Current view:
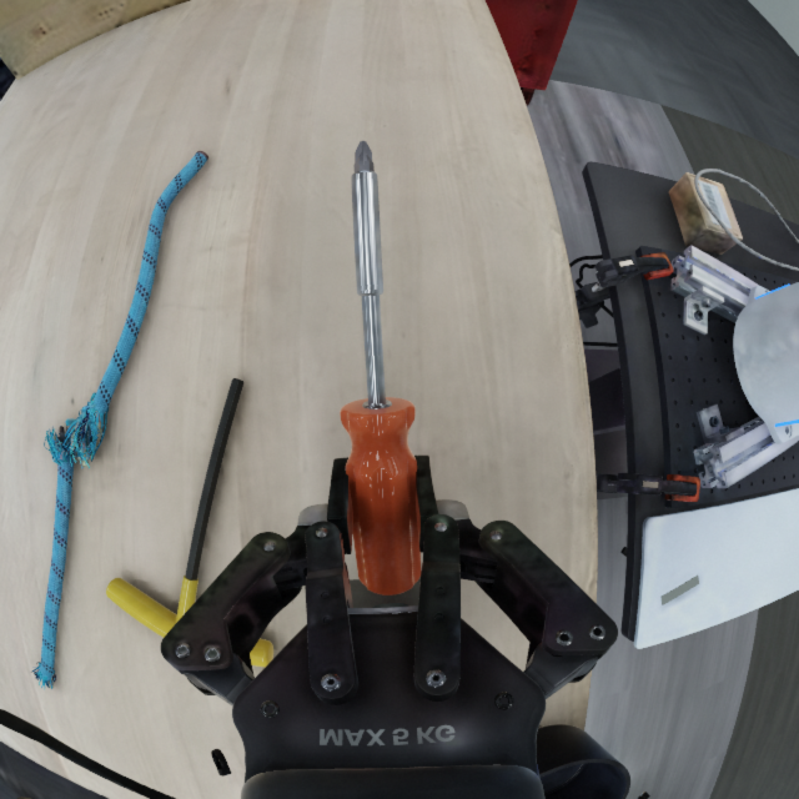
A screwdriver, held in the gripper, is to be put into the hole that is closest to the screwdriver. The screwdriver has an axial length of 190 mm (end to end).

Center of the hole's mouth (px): (391, 624)
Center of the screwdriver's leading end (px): (390, 579)
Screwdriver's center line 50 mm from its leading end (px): (382, 486)
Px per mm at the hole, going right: 2.2
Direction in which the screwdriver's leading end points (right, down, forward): [0.05, 0.97, 0.24]
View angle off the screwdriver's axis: 51°
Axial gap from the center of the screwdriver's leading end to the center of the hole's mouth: 10.8 mm
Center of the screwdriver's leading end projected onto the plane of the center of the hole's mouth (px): (392, 596)
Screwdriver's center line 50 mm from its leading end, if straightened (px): (380, 487)

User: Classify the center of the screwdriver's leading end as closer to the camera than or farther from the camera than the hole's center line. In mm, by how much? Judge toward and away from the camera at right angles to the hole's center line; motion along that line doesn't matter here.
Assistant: Farther, 20.0 mm

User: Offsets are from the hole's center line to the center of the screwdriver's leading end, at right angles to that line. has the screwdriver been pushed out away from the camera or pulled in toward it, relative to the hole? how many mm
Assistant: pushed out away from the camera, 20.0 mm

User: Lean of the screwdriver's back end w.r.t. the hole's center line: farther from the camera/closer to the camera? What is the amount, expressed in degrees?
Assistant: 0°

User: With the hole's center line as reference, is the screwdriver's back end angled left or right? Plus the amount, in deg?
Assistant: Right, 1°
